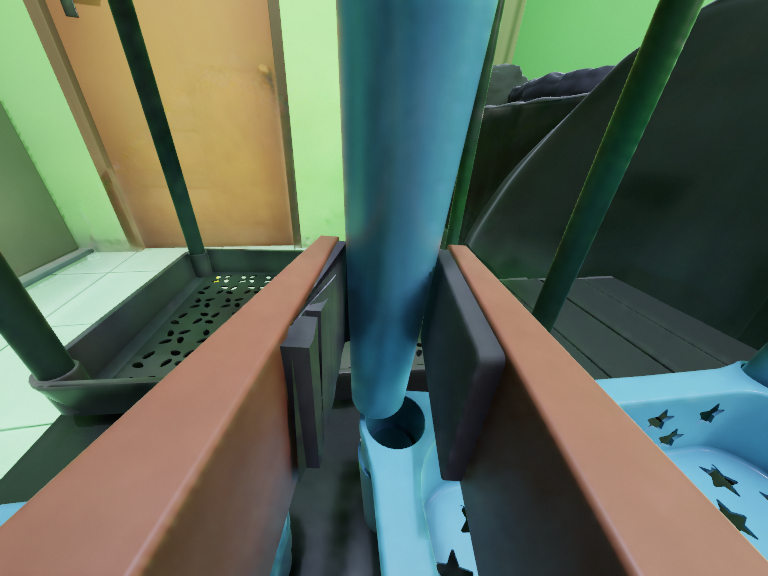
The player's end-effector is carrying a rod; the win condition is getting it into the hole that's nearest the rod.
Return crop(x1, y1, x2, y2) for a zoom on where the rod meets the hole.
crop(250, 220, 580, 550)
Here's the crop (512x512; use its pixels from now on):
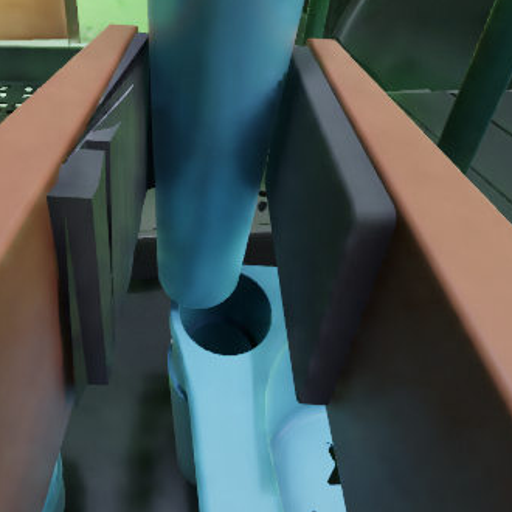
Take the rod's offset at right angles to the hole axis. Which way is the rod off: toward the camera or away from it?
Away from the camera, 5.4 mm.
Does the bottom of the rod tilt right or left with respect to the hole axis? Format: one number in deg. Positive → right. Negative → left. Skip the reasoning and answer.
-1
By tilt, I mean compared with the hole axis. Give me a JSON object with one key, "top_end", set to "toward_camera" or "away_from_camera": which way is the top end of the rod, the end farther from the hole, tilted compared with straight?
{"top_end": "toward_camera"}
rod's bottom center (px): [198, 271]
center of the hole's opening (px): [225, 307]
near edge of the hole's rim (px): [221, 354]
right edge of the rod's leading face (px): [238, 277]
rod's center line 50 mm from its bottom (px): [216, 81]
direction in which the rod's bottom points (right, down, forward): [-0.07, 0.79, 0.60]
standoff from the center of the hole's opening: 3.3 mm
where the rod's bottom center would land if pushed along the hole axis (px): [197, 281]
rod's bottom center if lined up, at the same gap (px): [226, 297]
